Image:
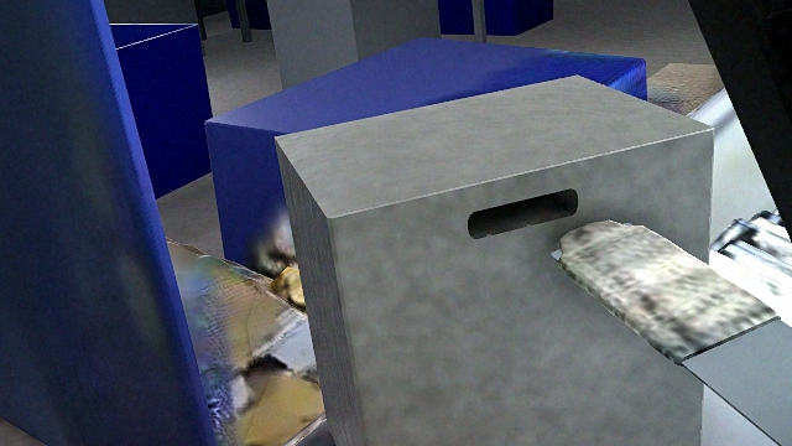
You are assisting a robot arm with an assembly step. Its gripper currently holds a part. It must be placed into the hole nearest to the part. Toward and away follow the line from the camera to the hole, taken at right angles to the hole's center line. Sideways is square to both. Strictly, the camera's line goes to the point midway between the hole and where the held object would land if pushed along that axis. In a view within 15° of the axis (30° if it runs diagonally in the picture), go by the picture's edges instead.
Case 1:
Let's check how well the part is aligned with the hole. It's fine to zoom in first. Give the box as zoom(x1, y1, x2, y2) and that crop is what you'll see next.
zoom(352, 6, 792, 446)
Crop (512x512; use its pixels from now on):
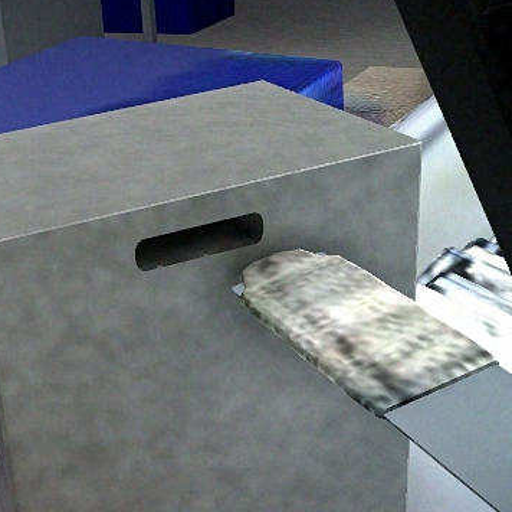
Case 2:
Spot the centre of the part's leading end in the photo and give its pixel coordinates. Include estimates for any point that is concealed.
(266, 262)
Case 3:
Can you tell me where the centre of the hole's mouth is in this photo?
(200, 241)
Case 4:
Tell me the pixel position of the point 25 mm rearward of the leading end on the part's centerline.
(354, 326)
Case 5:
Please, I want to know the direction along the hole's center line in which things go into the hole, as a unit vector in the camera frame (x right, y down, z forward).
[-0.30, -0.35, 0.89]
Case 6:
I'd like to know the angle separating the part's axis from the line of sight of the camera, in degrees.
38
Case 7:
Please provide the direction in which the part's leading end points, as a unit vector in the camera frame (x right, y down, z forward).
[-0.31, -0.36, 0.88]
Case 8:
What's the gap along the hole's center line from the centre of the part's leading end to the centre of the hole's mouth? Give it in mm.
0.4 mm
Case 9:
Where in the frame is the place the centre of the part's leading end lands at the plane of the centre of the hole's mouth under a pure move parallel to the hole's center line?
(265, 261)
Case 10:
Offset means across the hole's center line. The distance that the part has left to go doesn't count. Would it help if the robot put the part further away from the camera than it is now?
No
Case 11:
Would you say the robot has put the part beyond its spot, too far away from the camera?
Yes
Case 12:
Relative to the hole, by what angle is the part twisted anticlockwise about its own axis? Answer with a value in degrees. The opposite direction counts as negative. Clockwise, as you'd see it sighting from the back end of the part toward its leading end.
8
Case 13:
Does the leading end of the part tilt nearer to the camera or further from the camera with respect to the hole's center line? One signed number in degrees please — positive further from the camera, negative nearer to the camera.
-1
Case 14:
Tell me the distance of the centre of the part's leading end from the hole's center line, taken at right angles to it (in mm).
13.3
